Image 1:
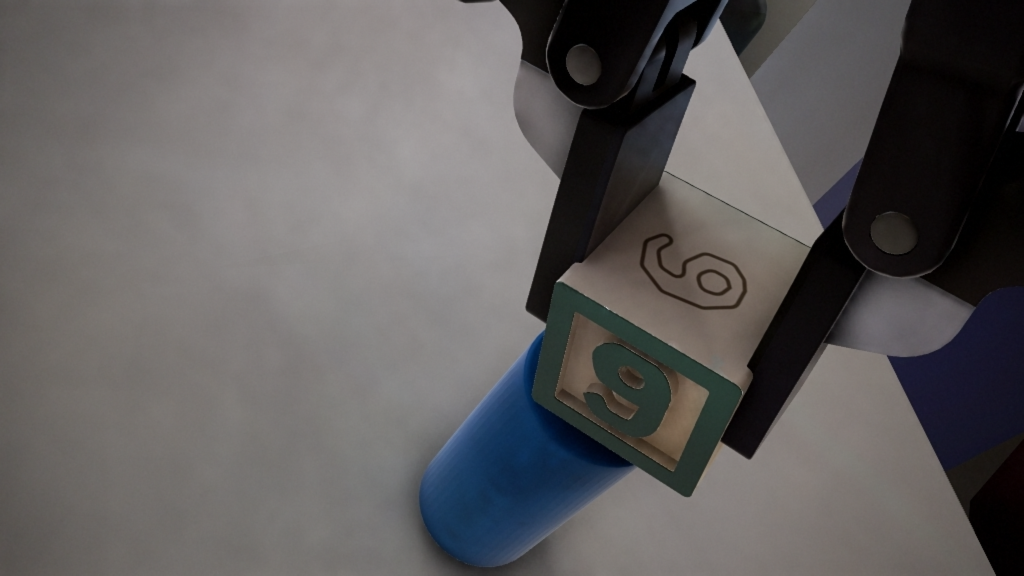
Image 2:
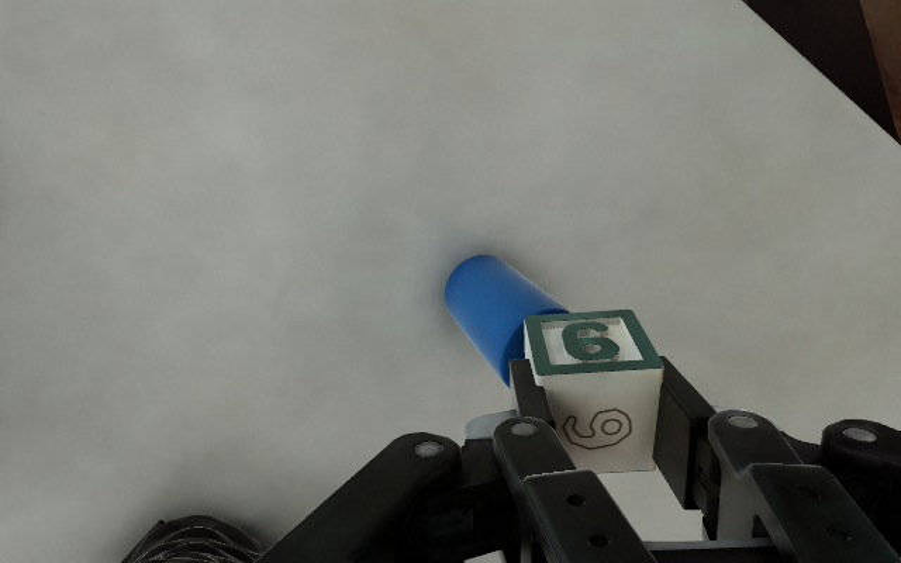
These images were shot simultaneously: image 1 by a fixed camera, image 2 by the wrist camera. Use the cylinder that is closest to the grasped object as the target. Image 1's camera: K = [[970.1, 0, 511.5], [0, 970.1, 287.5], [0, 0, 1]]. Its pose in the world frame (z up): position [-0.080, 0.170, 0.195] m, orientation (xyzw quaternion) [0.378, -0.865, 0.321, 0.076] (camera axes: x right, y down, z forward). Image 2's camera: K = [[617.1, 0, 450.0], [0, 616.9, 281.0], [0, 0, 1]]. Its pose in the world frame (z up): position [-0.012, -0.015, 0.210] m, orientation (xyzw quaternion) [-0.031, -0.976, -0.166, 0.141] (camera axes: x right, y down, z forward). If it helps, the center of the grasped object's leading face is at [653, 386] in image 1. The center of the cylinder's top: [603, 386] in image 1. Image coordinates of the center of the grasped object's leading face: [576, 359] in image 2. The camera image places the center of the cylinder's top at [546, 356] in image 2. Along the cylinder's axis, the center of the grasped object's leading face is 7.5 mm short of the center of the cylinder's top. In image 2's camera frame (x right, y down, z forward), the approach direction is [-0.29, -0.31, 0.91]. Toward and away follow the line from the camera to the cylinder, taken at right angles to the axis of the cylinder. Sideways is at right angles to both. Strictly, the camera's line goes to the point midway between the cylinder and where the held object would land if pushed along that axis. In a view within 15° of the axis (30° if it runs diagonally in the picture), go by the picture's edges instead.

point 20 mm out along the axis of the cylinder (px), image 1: [660, 333]
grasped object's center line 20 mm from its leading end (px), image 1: [681, 312]
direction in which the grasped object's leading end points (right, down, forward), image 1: [-0.10, 0.64, 0.76]
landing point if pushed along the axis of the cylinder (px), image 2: [564, 348]
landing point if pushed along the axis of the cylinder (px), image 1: [632, 404]
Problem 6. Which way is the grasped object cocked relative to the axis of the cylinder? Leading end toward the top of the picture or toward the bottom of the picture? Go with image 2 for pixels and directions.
up
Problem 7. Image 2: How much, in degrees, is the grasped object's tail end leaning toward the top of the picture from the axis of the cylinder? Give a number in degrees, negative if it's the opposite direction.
-16
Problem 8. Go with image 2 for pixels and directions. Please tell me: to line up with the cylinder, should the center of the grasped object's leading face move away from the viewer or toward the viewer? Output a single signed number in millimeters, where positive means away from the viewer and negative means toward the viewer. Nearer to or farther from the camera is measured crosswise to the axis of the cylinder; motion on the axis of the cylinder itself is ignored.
-2.7
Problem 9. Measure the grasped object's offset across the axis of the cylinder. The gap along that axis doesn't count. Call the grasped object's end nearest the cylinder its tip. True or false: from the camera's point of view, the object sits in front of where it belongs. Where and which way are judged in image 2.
False
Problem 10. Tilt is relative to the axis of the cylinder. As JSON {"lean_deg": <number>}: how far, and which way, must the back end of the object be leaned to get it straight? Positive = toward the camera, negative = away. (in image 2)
{"lean_deg": -8}
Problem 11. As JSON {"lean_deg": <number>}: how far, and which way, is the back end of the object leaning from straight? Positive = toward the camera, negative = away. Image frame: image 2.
{"lean_deg": 8}
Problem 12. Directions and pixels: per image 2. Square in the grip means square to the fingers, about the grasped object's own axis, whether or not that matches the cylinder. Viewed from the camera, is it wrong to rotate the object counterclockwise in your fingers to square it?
Yes
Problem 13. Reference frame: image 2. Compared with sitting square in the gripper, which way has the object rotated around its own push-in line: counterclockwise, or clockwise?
It has rotated counterclockwise, by 2 degrees.
